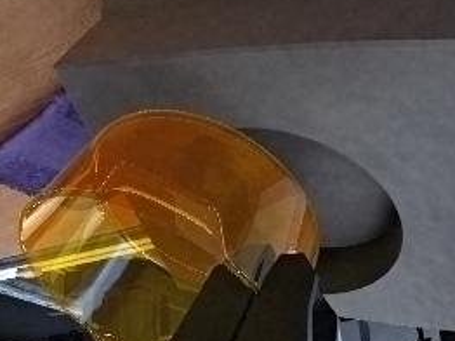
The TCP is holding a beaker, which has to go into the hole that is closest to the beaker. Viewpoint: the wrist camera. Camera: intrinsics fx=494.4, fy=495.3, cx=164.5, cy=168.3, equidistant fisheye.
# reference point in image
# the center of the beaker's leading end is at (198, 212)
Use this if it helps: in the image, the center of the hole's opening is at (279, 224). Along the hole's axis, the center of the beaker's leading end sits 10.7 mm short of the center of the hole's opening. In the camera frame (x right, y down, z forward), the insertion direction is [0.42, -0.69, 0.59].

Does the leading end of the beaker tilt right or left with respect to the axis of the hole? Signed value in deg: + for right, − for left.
2

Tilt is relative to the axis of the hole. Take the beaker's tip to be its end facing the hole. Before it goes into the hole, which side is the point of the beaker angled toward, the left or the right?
It's angled toward the right.

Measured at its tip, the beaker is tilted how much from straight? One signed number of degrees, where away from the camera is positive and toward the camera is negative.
+4°

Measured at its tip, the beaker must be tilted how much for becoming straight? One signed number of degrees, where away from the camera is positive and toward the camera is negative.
-4°

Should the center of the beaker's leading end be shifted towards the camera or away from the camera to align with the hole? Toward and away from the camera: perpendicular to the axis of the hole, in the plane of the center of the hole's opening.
away
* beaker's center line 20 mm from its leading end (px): (170, 258)
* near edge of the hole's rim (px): (323, 144)
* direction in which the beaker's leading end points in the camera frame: [0.45, -0.62, 0.64]
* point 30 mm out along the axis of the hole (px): (249, 299)
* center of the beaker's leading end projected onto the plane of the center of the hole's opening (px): (211, 188)
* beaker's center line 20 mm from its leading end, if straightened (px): (172, 262)
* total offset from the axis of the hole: 25.8 mm
